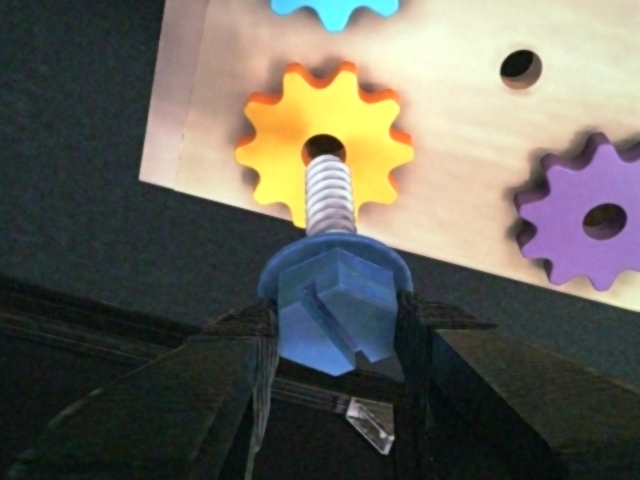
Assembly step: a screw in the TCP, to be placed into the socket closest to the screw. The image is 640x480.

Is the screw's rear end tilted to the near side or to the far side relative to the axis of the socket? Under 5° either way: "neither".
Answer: far side
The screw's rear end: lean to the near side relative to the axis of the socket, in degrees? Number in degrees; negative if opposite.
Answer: -8
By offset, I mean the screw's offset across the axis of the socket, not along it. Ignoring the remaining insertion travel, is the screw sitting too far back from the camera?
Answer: No.
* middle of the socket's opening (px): [323, 155]
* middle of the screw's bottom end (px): [325, 171]
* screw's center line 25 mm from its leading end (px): [328, 229]
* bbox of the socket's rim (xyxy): [301, 134, 345, 175]
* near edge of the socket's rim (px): [325, 134]
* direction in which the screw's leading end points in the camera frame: [-0.03, -0.65, 0.76]
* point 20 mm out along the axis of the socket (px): [320, 185]
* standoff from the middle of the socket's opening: 19 mm
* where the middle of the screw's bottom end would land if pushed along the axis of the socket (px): [327, 142]
